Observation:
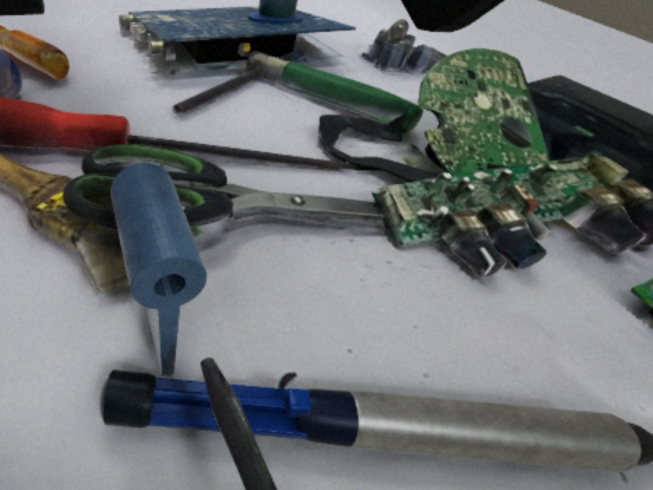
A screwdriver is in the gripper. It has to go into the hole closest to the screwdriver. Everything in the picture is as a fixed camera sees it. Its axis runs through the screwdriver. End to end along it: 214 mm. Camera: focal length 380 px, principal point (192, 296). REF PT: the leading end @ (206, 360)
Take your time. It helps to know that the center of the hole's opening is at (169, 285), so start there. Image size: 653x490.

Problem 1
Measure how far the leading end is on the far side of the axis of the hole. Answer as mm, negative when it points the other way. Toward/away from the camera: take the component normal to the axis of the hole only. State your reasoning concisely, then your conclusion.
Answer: Leading end at (206, 360), hole at (169, 285)
Gap along the axis ≈ 18.2 mm
Pushed straight in, it lands at (188, 302)
Its miss has a component of 21.7 px farther from the camera
Scale that way ≈ 2.32 px/mm
Offset = 21.7 / 2.32 = 9.4 mm
Answer: 9.4
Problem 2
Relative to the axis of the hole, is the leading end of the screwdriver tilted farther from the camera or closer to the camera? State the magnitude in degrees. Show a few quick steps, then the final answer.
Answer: Leading end at (206, 360)
20 mm back along its center line: (238, 439)
If it were straight, that would be at (232, 441)
The difference has a component of 1.0 px farther from the camera
At about 1.32 px/mm, that's 1.0 / 1.32 = 0.8 mm
Its rear end leans asin(0.8 / 20) = 2° that way, so its leading end points closer to the camera
Answer: Closer, 2°
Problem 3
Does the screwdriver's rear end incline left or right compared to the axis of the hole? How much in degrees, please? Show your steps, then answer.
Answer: Leading end at (206, 360)
20 mm back along its center line: (238, 439)
If it were straight, that would be at (232, 441)
The difference has a component of 7.0 px right
At about 4.68 px/mm, that's 7.0 / 4.68 = 1.5 mm
Its rear end leans asin(1.5 / 20) = 4° that way, so its leading end points left
Answer: Right, 4°
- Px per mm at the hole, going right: 4.0
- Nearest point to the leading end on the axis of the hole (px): (187, 345)
